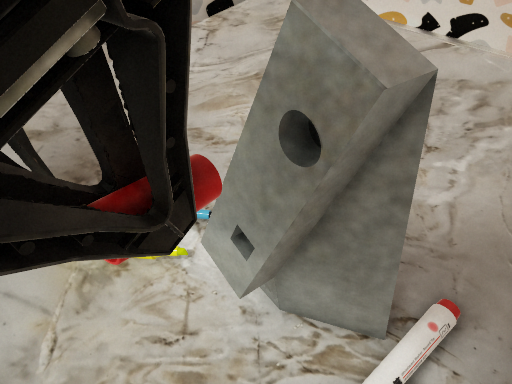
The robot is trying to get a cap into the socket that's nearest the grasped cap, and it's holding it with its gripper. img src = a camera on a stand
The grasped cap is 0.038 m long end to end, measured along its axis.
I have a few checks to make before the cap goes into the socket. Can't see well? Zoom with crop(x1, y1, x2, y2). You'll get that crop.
crop(60, 60, 370, 370)
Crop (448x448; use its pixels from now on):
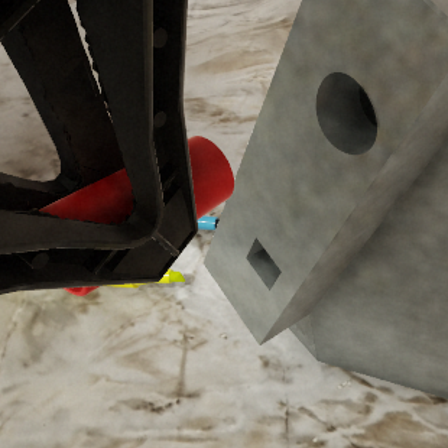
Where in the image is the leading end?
(208, 168)
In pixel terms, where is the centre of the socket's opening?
(344, 115)
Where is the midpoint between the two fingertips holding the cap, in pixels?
(137, 228)
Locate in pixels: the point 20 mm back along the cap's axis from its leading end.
(135, 211)
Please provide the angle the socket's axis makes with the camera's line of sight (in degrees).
49°
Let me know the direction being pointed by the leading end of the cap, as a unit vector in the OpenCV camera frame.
[0.64, -0.44, 0.63]
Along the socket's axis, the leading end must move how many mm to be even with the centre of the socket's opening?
38.2 mm
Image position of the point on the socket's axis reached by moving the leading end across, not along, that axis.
(216, 168)
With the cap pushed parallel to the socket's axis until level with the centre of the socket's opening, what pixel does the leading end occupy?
(335, 116)
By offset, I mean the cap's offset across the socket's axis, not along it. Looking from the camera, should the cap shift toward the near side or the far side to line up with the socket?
Near side
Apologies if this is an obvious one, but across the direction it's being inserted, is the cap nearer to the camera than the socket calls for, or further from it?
further
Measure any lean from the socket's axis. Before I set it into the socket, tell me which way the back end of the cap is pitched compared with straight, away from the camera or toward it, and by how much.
Toward the camera by 8°
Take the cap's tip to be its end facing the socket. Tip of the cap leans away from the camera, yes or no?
Yes
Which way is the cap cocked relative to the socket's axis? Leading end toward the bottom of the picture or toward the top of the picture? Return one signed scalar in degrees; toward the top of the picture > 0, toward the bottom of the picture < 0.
6
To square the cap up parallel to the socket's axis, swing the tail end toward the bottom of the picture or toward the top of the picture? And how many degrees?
up, 6°
